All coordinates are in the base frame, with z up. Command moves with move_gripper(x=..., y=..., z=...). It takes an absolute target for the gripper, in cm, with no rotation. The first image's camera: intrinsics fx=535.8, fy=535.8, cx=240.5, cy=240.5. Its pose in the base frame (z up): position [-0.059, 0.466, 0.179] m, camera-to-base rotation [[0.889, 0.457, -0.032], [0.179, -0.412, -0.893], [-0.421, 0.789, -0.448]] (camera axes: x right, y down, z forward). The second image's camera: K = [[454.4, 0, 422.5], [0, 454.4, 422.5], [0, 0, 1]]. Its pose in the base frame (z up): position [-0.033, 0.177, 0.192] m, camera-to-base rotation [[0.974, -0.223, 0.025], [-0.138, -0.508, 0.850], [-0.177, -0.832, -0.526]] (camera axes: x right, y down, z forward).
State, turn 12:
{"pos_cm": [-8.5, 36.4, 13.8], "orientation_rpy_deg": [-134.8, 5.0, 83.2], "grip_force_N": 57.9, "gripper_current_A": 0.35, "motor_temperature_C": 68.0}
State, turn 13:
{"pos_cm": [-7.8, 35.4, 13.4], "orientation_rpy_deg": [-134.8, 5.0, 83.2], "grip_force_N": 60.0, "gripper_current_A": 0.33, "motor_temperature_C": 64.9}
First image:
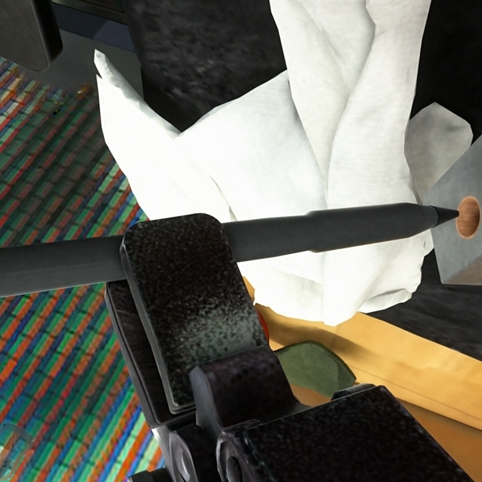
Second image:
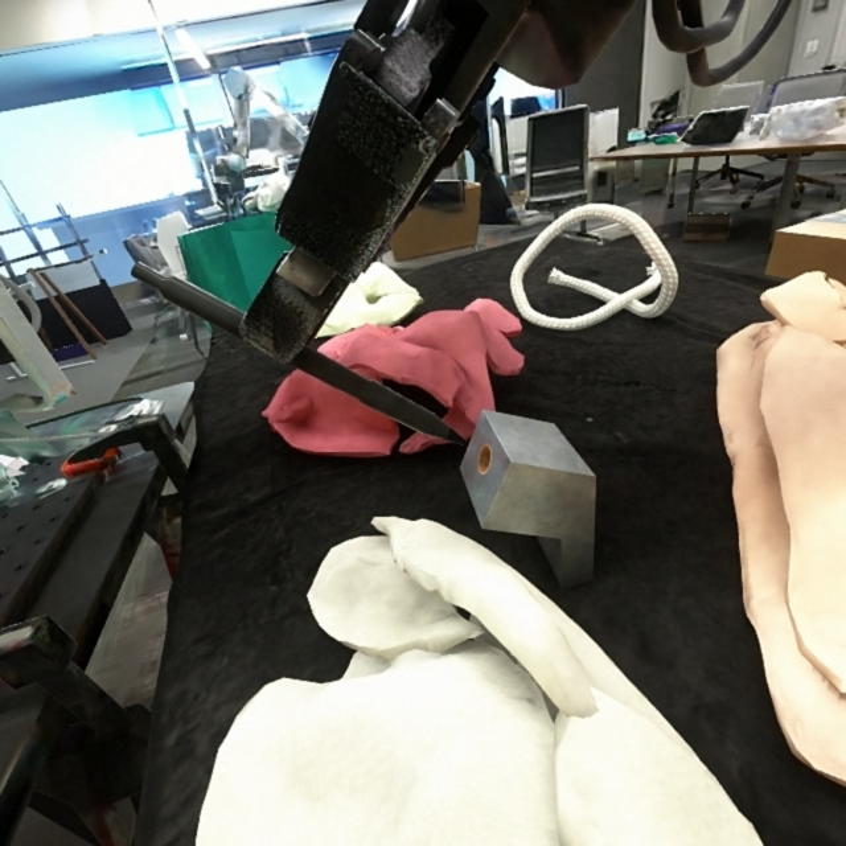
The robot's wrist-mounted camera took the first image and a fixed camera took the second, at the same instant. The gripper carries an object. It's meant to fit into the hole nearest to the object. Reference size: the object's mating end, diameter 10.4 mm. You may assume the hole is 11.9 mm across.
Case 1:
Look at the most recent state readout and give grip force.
60.0 N
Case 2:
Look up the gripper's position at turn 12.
[-8.5, 36.4, 13.8]
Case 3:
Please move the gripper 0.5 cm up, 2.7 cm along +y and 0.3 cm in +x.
move_gripper(x=-7.5, y=38.1, z=13.9)
